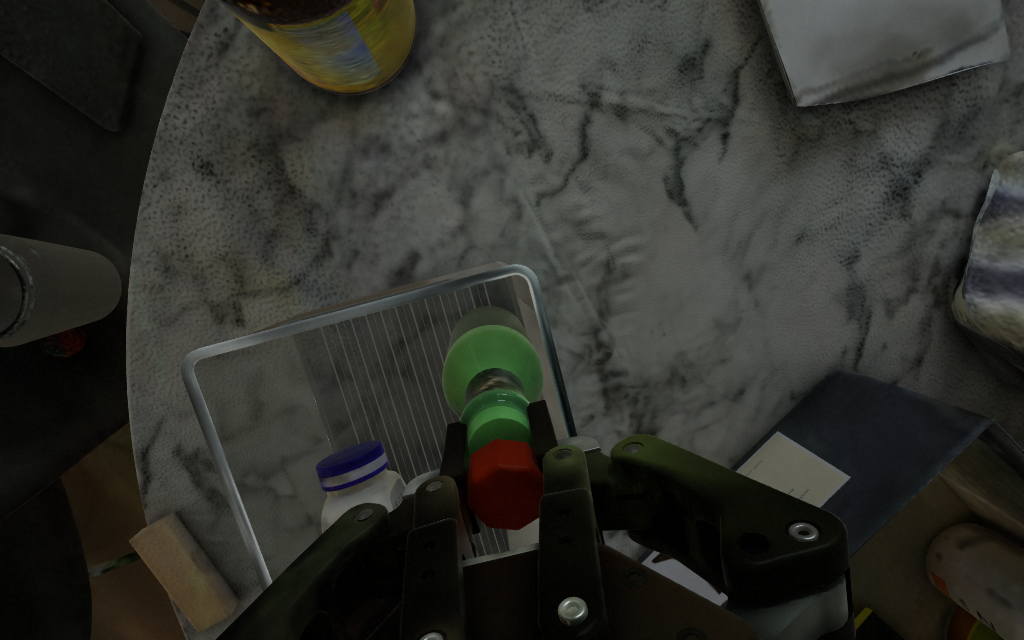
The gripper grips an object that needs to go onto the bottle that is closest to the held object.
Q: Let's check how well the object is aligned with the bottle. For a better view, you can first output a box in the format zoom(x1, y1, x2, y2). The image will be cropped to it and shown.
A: zoom(420, 380, 580, 540)
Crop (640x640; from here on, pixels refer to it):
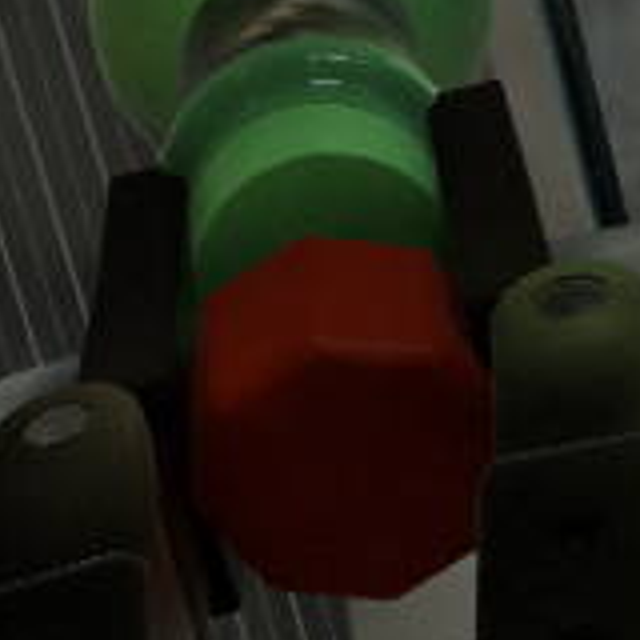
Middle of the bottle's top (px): [329, 283]
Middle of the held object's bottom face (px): [341, 367]
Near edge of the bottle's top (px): [313, 151]
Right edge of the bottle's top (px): [465, 264]
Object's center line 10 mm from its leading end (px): [351, 450]
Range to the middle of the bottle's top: 18.1 cm
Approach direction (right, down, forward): [-0.06, -0.15, 0.99]
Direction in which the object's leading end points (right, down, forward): [-0.08, -0.35, 0.93]
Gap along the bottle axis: 0.0064 m
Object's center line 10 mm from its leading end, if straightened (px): [349, 425]
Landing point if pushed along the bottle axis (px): [337, 333]

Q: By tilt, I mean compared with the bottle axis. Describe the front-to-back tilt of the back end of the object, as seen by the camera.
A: Leaning away from the camera

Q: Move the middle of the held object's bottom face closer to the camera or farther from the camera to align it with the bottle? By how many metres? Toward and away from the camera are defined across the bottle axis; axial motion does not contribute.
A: Closer, 0.0044 m
